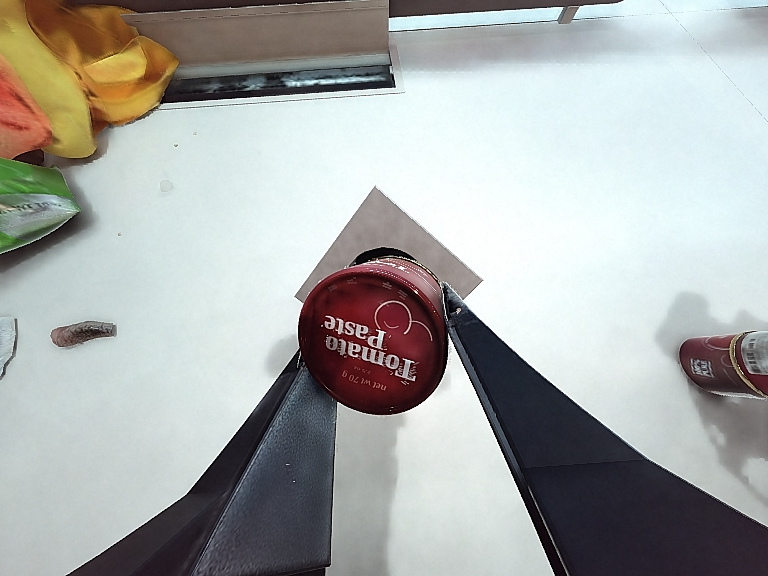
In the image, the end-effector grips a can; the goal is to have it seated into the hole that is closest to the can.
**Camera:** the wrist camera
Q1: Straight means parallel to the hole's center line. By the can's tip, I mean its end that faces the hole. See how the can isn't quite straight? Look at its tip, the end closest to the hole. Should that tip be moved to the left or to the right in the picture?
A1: Left
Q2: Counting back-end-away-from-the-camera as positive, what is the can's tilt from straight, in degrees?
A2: -4 degrees
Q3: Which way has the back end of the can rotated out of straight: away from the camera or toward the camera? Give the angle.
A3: Toward the camera, 4°
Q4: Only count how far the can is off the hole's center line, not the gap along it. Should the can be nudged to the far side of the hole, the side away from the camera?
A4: Yes
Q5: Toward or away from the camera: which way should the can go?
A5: Away from the camera
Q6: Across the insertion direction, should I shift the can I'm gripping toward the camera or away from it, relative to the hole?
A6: I should shift it away from the camera.
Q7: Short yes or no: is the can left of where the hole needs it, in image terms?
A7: No
